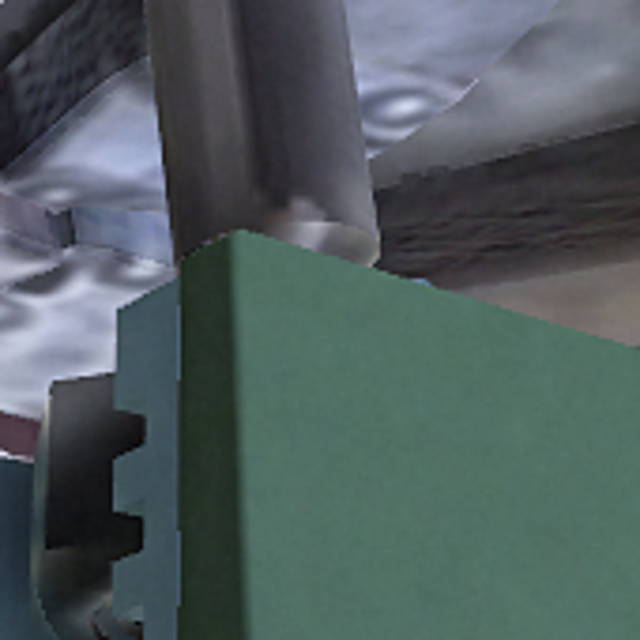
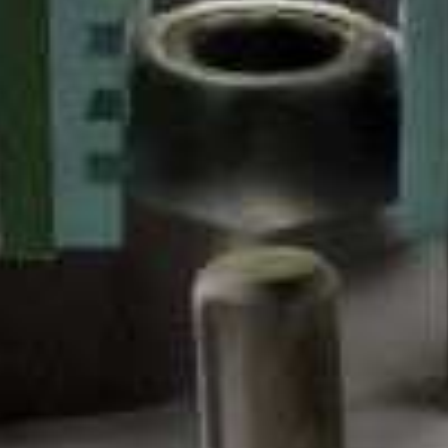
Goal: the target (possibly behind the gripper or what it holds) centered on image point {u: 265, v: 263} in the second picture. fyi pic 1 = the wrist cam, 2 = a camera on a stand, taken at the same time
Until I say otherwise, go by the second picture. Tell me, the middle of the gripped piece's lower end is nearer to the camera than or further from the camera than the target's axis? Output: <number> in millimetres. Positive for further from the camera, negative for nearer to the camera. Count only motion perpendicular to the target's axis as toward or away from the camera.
-2.9
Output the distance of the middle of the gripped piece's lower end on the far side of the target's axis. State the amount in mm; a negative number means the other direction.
-2.9
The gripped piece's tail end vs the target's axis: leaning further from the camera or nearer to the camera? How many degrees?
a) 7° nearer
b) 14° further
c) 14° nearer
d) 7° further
a
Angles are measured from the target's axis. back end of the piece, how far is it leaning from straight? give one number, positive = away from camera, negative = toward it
-7°
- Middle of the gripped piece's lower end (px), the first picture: [240, 431]
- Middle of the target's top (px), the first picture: [279, 286]
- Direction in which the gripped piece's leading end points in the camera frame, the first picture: [0.00, -0.91, 0.42]
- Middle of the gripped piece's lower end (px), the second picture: [263, 170]
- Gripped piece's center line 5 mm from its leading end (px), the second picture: [263, 95]
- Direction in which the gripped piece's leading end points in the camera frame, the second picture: [-0.04, 0.91, 0.41]
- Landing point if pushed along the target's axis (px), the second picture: [269, 277]
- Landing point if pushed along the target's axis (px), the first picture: [222, 279]
